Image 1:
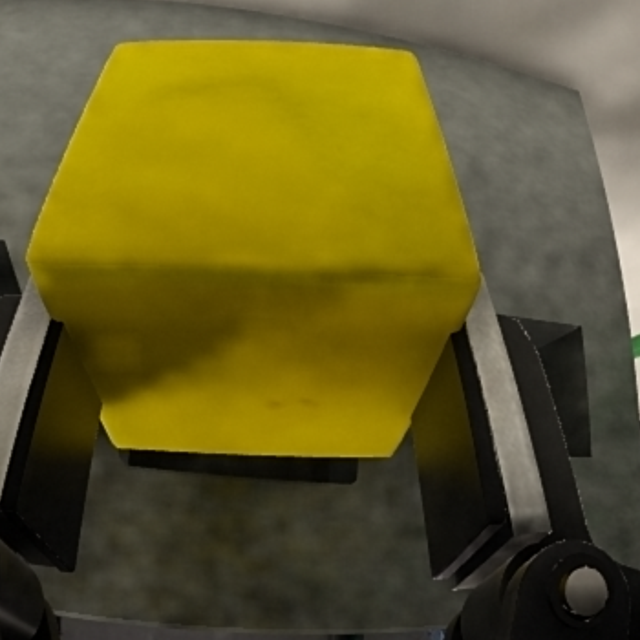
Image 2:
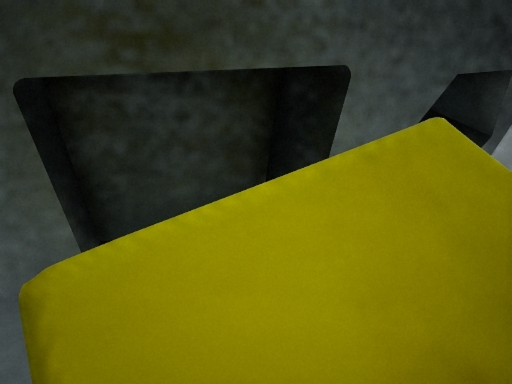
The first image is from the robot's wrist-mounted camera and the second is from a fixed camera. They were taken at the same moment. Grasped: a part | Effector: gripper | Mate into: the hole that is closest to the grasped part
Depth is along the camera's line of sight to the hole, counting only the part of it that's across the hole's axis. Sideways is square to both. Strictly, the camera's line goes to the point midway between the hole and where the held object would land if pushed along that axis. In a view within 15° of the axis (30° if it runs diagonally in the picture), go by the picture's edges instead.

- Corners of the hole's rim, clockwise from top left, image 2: [7, 79], [355, 63], [302, 250], [110, 321]
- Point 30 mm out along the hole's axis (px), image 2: [309, 344]
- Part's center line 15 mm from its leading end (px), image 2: [314, 346]
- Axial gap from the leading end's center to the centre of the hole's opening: 15.1 mm
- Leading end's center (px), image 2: [257, 259]
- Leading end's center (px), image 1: [255, 338]
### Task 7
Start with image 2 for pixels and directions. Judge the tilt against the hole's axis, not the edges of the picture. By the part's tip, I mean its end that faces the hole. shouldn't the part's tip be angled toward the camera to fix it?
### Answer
no
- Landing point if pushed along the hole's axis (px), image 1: [246, 358]
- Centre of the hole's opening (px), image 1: [247, 359]
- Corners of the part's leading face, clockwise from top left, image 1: [149, 241], [371, 248], [392, 460], [110, 451]
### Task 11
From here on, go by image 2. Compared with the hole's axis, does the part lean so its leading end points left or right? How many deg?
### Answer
Left, 1°
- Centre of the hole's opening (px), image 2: [221, 203]
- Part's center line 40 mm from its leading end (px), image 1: [256, 178]
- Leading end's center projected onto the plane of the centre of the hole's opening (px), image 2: [222, 204]
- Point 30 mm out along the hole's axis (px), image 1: [268, 313]
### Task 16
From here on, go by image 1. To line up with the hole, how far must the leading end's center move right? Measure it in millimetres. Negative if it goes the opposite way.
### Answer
+0.3
